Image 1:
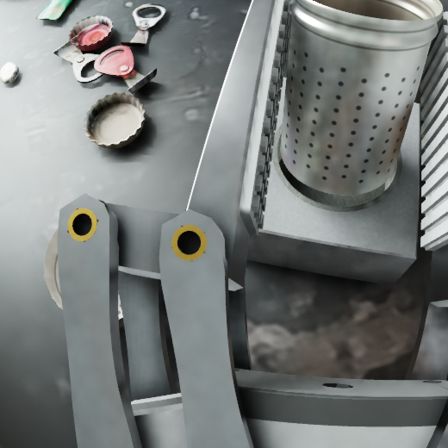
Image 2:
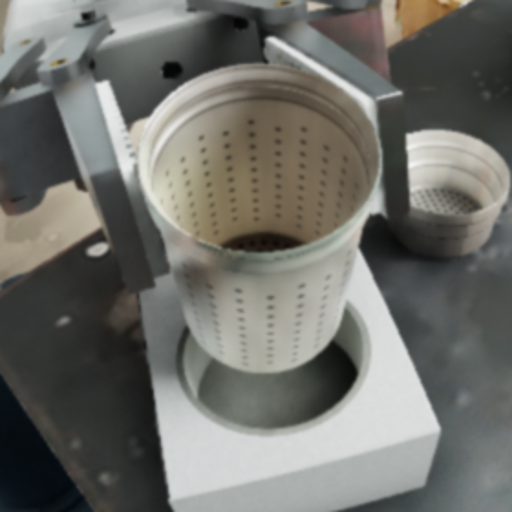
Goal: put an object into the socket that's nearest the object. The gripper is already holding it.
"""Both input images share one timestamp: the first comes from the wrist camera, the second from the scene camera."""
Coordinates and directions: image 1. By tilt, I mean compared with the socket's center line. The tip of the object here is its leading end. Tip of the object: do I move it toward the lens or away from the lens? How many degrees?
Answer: Away from the lens, 15°
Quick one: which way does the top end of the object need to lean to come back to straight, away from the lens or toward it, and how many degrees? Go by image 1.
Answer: Toward the lens, 15°
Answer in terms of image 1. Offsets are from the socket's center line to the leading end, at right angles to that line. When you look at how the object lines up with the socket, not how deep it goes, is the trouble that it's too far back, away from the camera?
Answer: No
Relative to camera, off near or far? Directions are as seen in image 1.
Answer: Near
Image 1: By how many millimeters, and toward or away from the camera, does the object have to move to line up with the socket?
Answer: 8 mm away from the camera.
